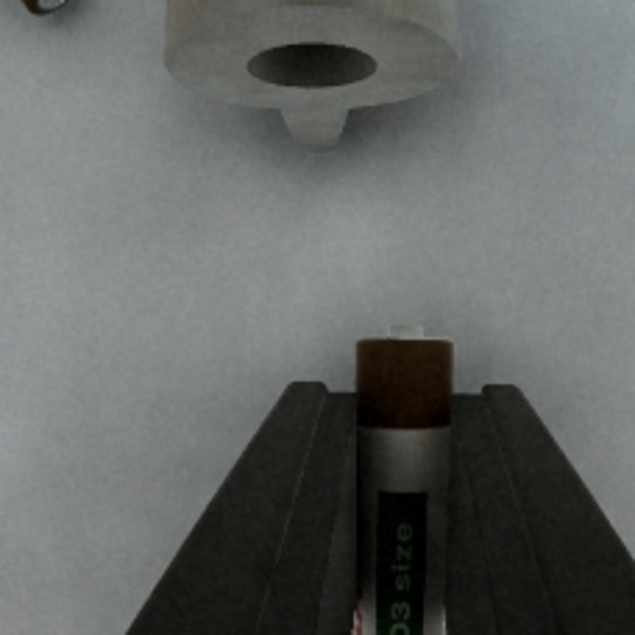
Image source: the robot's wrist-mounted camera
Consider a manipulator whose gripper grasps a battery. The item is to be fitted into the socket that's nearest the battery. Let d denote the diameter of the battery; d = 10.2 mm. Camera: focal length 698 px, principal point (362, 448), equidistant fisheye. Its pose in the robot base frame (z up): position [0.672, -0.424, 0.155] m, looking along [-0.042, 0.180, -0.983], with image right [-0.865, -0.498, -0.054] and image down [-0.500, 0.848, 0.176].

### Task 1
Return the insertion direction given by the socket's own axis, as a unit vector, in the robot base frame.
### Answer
[0.50, -0.87, 0.00]
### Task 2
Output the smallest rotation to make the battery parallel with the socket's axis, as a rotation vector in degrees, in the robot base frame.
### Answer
[0, 0, 1]
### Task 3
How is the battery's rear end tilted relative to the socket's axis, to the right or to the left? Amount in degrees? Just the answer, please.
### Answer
Left, 1°
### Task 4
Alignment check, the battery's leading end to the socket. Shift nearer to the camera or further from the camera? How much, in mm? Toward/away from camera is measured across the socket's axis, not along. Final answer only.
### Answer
Nearer, 2.3 mm
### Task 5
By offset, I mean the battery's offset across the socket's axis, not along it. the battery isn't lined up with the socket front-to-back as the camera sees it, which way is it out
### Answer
back, away from the camera
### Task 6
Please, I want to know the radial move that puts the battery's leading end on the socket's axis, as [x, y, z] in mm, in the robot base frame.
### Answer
[7.9, 4.6, 2.8]
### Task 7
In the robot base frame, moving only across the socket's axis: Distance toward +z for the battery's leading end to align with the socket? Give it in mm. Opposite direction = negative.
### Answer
2.8
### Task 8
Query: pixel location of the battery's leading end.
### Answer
(404, 325)
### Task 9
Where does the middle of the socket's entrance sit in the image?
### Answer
(312, 67)
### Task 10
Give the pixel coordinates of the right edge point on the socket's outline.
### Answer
(377, 66)
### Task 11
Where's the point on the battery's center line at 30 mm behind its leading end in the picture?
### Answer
(399, 601)
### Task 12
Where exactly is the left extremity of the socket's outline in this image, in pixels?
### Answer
(247, 70)
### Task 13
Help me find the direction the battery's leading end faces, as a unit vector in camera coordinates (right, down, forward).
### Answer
[0.01, -0.98, -0.19]
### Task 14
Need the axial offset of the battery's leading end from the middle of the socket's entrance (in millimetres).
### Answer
26.8 mm
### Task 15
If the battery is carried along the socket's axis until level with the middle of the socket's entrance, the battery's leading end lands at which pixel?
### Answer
(403, 74)
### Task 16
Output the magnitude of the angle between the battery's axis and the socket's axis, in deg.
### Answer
1°
